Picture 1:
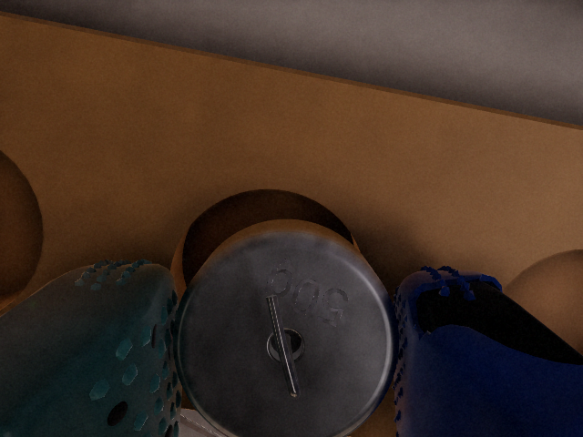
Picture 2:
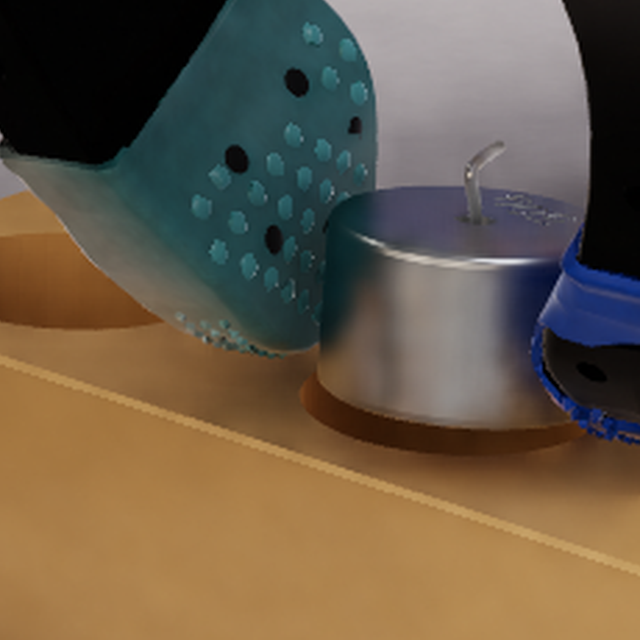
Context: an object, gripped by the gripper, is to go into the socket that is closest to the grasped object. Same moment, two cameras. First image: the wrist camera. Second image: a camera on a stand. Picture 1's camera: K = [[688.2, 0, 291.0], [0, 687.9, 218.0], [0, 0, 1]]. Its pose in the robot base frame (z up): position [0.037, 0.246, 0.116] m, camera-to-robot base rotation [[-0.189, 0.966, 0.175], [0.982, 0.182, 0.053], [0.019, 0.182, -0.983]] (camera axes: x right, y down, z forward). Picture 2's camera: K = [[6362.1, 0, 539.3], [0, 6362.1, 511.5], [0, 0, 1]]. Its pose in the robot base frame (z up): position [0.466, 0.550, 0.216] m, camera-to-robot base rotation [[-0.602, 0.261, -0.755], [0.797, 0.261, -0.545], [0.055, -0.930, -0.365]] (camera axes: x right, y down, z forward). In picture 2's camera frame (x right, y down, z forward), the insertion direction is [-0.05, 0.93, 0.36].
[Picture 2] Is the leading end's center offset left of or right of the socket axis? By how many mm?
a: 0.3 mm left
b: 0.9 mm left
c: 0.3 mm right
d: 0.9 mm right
d
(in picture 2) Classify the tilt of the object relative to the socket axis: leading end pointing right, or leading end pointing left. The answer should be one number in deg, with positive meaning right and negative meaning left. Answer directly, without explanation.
-1
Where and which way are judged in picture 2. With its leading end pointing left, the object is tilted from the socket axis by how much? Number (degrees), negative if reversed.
1
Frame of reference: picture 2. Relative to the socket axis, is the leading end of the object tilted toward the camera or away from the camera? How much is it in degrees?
5° toward
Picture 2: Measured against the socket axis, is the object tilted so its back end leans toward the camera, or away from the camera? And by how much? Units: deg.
5° away
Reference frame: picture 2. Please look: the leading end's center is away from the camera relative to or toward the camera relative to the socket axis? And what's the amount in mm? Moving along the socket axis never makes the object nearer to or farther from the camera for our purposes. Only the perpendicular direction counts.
3.7 mm toward
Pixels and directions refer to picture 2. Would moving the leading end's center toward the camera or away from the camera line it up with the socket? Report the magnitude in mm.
3.7 mm away
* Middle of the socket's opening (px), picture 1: [267, 286]
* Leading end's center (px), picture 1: [286, 313]
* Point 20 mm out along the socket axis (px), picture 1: [265, 341]
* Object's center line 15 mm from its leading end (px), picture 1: [285, 346]
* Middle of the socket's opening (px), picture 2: [451, 400]
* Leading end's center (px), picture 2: [462, 391]
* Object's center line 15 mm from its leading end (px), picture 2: [476, 217]
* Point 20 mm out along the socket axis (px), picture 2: [463, 176]
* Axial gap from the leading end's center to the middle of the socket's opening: 2.3 mm
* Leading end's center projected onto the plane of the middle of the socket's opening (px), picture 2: [461, 416]
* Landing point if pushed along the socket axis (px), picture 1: [286, 307]
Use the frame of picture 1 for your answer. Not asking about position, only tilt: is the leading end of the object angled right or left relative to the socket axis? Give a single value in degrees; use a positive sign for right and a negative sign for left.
1
